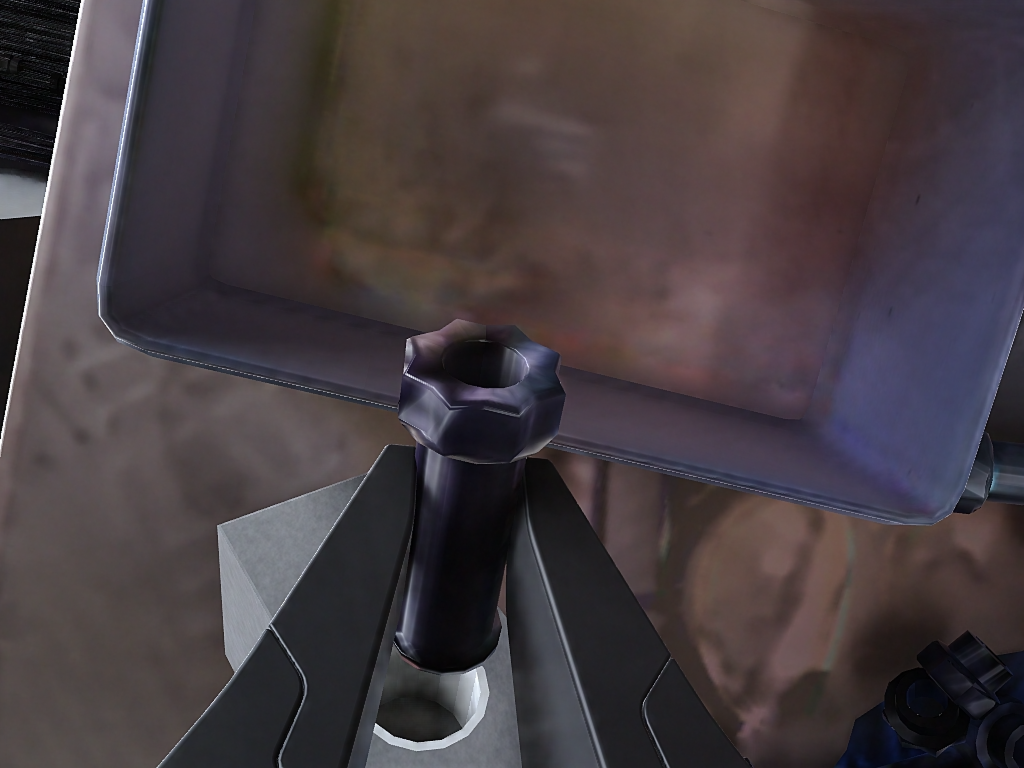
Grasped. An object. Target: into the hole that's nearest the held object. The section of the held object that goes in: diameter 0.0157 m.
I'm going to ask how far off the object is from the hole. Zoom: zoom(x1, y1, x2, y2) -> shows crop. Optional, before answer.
zoom(210, 218, 760, 768)
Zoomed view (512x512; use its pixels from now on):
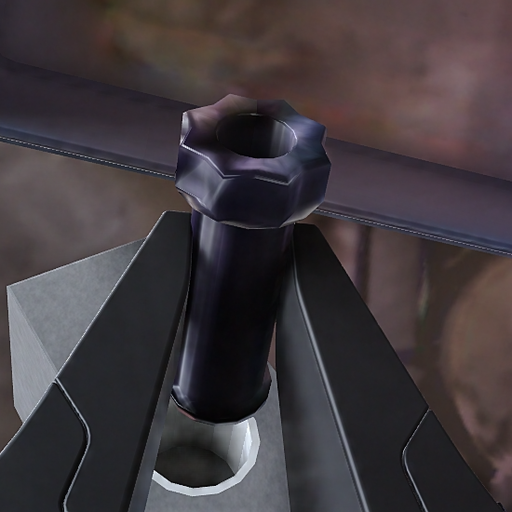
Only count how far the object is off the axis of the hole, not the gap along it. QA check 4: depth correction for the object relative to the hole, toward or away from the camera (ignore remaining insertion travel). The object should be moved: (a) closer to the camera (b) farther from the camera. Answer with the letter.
b
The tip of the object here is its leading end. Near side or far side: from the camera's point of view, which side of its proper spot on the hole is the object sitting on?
Near side
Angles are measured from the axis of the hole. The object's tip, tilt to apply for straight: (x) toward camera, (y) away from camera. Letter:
y
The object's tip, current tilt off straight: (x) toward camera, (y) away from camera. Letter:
x
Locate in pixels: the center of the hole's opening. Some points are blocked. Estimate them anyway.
(196, 437)
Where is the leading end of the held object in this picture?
(217, 385)
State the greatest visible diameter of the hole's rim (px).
112 px
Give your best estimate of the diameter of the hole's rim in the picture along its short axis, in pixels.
97 px
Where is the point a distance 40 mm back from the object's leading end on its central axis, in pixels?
(250, 172)
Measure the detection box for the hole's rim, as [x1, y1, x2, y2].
[140, 390, 252, 488]
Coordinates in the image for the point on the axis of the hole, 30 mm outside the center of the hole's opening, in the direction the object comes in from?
(215, 321)
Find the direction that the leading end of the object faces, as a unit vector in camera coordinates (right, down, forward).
[-0.14, 0.81, 0.57]
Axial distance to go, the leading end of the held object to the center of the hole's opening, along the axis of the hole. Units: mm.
18 mm
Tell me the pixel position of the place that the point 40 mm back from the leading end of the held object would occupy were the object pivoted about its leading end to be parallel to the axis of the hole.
(250, 193)
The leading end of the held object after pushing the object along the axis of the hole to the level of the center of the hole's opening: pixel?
(205, 451)
